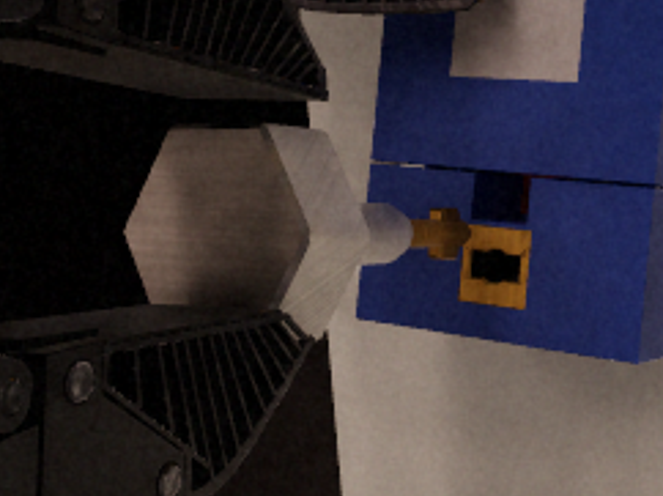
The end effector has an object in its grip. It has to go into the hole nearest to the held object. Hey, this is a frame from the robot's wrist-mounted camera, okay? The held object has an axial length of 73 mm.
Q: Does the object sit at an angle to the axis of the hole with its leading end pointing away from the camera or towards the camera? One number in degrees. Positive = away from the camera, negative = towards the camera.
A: -1
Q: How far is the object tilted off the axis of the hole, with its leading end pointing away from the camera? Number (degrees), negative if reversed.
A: -1
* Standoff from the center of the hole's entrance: 9.3 mm
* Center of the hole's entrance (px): (494, 266)
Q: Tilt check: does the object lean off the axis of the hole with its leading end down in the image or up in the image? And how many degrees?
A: 1 deg up
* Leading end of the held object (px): (466, 233)
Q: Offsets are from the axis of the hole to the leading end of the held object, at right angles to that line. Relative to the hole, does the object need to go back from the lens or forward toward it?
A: Forward toward the lens, 1.4 mm.
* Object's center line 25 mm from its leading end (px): (395, 233)
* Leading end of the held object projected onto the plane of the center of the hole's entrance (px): (488, 233)
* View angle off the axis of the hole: 32 deg
